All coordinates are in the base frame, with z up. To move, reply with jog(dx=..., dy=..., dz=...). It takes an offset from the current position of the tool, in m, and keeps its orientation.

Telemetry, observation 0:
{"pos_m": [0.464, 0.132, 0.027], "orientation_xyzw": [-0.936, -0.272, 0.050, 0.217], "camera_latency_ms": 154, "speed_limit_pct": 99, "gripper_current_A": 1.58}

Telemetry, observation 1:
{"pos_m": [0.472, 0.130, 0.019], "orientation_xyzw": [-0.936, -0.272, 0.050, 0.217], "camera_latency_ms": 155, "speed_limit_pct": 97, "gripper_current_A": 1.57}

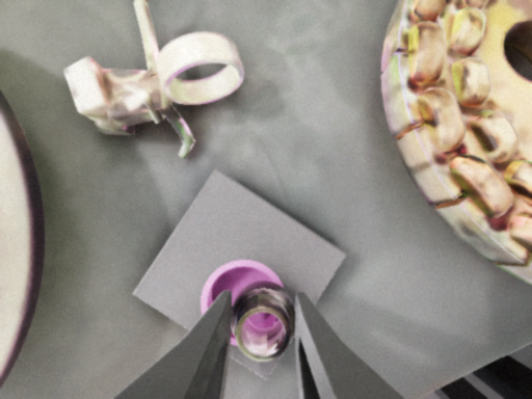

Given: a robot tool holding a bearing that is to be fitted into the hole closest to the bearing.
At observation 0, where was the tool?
[0.464, 0.132, 0.027]
